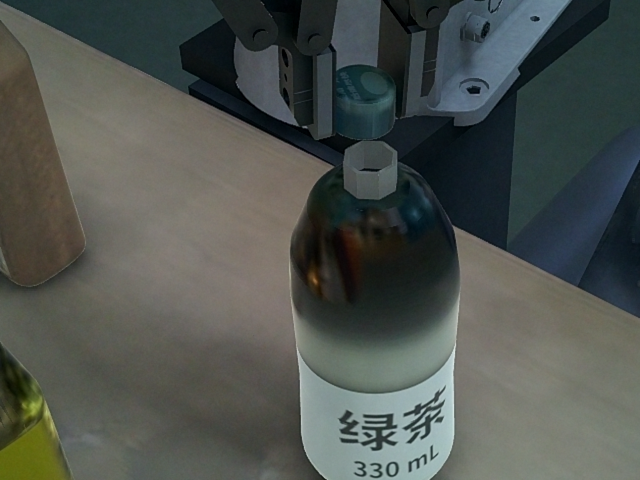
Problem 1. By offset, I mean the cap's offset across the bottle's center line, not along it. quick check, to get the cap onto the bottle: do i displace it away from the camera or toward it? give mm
away from the camera, 1 mm
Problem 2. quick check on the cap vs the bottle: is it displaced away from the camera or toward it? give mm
toward the camera, 1 mm
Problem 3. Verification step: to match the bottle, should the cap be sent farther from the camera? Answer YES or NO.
YES
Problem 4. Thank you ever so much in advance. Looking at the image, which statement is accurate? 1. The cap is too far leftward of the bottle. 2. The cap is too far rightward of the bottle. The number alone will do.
1
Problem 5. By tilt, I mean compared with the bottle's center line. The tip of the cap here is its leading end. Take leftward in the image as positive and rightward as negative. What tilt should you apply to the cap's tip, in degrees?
-3.0°
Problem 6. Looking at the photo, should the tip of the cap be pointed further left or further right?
It should be pointed further right.
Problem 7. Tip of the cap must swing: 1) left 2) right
2
